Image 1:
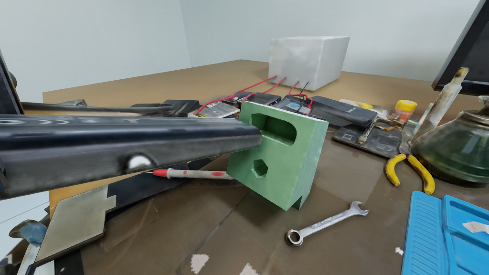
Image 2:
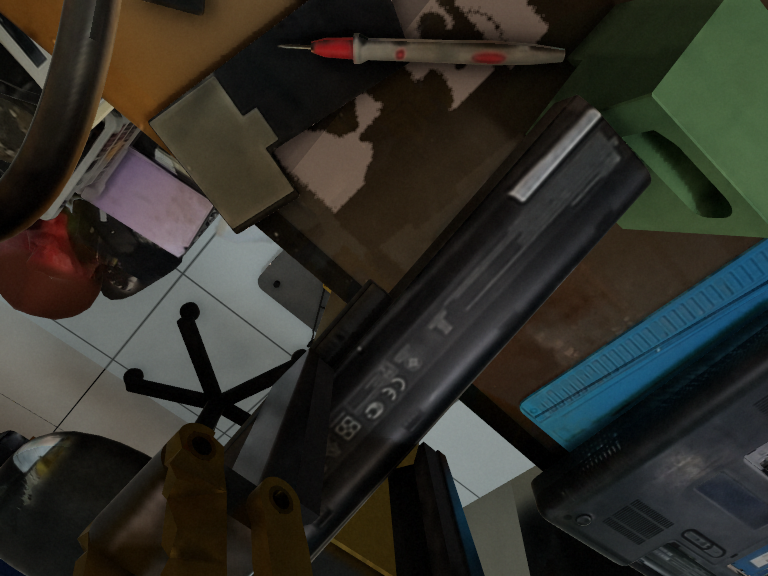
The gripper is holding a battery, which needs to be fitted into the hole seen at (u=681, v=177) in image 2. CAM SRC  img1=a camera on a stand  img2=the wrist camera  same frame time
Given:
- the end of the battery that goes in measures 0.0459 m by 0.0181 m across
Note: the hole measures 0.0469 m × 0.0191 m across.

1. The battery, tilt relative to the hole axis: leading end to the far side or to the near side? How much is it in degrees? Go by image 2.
1° to the near side
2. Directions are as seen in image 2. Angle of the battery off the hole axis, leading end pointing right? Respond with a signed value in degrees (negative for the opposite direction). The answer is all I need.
4
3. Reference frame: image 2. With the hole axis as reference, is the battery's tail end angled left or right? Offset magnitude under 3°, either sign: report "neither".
Left
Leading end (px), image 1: (243,131)
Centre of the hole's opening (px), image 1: (270,128)
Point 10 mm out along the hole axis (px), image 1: (265,128)
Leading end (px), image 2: (608,142)
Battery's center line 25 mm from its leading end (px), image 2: (562,194)
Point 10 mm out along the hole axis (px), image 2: (664,199)
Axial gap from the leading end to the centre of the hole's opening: 3.6 mm
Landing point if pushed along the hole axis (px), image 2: (614,134)
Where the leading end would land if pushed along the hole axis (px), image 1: (245,131)
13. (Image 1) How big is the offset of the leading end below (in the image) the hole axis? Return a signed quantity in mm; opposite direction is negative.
2.2
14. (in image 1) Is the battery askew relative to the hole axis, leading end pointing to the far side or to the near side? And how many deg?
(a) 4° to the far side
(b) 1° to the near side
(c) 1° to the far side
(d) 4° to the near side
d
